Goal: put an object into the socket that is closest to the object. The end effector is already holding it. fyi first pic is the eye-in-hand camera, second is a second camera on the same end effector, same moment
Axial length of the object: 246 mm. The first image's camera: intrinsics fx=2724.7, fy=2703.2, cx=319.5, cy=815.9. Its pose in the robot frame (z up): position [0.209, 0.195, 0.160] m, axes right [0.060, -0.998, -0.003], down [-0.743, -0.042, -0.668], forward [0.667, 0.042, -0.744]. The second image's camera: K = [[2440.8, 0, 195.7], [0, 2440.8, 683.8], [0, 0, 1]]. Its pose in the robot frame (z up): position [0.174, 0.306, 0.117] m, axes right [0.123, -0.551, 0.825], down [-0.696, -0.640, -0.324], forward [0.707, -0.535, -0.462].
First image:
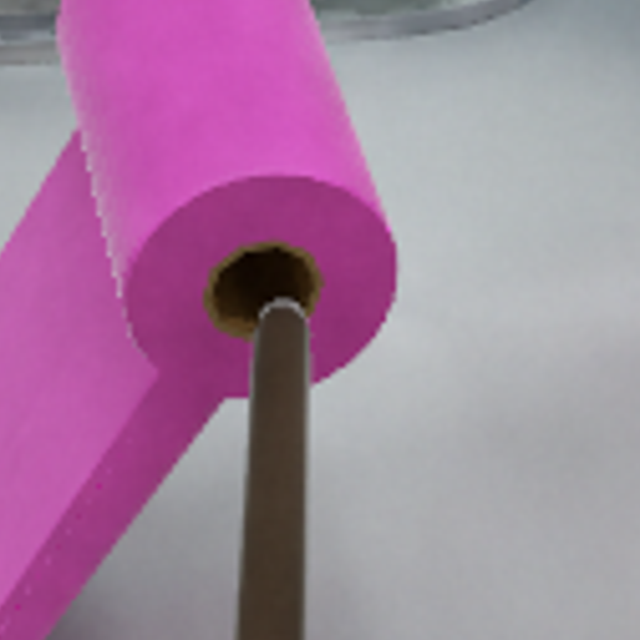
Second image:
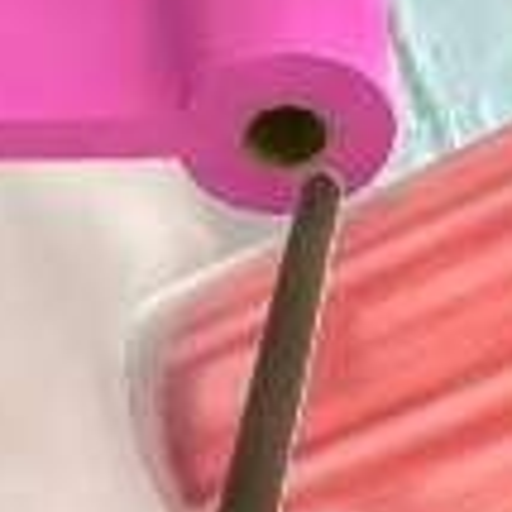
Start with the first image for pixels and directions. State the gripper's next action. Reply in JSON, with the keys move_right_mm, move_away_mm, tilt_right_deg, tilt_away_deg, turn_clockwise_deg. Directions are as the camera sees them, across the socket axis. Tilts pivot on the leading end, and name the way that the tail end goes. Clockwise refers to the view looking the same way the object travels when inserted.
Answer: {"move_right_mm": -0.9, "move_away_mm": 3.7, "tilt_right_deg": 13, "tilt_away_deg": -2, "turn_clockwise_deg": 0}
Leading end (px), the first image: x=282, y=315
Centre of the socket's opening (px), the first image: x=262, y=291
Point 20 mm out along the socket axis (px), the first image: x=313, y=458
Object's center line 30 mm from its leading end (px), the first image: x=270, y=624
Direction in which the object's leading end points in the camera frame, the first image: [0.02, -0.80, 0.60]
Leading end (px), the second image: x=324, y=182
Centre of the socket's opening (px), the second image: x=285, y=136
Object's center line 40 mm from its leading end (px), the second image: x=256, y=479
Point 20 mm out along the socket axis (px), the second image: x=294, y=292
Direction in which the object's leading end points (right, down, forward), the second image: [0.17, -0.75, 0.64]
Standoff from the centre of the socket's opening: 8.2 mm
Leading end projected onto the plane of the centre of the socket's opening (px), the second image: x=319, y=120
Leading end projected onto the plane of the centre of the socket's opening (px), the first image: x=262, y=249
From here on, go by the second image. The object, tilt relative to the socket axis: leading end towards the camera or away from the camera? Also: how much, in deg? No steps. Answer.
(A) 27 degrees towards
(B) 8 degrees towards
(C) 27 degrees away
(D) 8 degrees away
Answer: D
